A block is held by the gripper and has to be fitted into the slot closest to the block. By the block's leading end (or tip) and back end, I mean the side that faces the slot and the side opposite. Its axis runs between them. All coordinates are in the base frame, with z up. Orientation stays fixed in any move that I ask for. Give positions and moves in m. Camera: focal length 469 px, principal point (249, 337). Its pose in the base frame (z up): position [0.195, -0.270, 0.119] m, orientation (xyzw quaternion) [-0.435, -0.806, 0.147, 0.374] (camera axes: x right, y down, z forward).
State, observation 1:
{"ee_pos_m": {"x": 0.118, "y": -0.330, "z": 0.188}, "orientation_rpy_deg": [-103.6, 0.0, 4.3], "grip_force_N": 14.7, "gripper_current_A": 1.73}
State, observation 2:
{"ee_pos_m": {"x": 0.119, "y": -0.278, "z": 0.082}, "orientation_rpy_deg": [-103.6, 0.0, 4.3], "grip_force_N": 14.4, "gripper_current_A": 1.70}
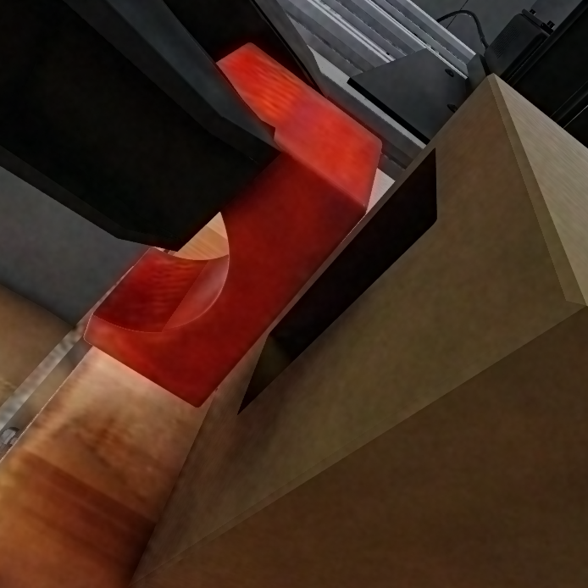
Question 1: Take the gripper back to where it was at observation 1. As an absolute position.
{"x": 0.118, "y": -0.330, "z": 0.188}
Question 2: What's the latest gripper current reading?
1.70 A
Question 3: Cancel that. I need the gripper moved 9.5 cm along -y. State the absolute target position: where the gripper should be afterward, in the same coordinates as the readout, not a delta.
{"x": 0.119, "y": -0.373, "z": 0.082}
